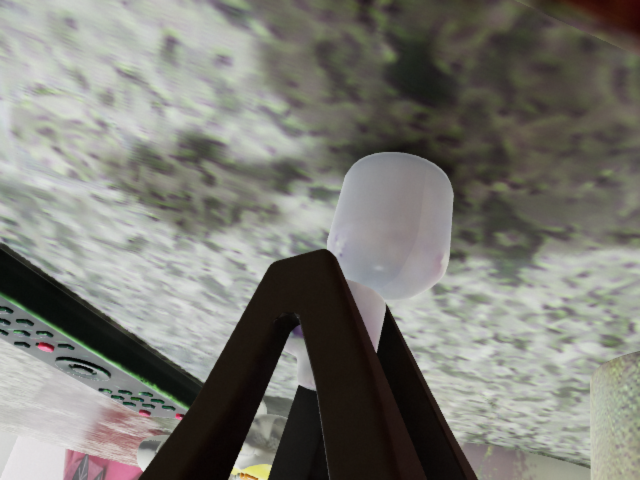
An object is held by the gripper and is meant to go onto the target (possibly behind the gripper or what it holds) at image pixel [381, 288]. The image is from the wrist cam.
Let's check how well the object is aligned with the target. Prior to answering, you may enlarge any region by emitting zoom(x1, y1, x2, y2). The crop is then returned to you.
zoom(200, 130, 500, 430)
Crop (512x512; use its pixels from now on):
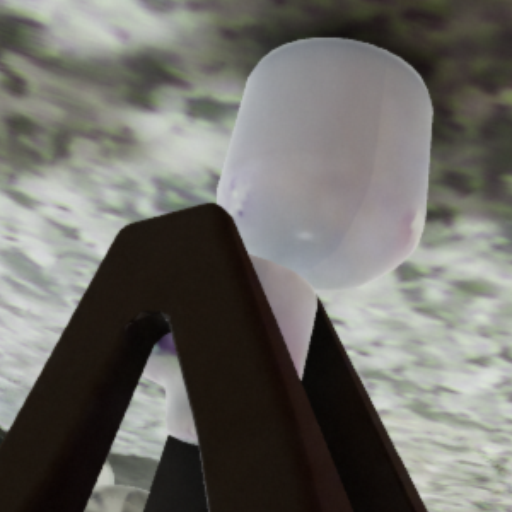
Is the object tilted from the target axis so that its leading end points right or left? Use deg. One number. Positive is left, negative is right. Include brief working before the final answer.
Leading end at (230, 279)
20 mm back along its center line: (198, 432)
If it were straight, that would be at (199, 428)
The difference has a component of 0.6 px left
At about 8.35 px/mm, that's 0.6 / 8.35 = 0.1 mm
Its rear end leans asin(0.1 / 20) = 0° that way
=> 0
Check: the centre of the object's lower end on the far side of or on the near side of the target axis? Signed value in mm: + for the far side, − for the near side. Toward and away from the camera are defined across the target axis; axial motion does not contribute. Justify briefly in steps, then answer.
Leading end at (230, 279), target at (309, 270)
Gap along the axis ≈ 7.9 mm
Pushed straight on, it lands at (241, 225)
Its miss has a component of 31.4 px to the near side
Scale that way ≈ 3.37 px/mm
Offset = 31.4 / 3.37 = 9.3 mm
=> -9.3
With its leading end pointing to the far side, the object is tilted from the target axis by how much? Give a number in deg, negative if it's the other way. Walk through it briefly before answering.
If it were straight, the object would be seen about 65° from end-on
It's seen about 70° from end-on
Its rear end leans 70 - 65 = 5° to the far side, so its leading end points to the near side
=> -5
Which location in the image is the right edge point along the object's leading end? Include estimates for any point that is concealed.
(318, 296)
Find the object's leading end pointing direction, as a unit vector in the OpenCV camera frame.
[0.20, -0.89, 0.41]
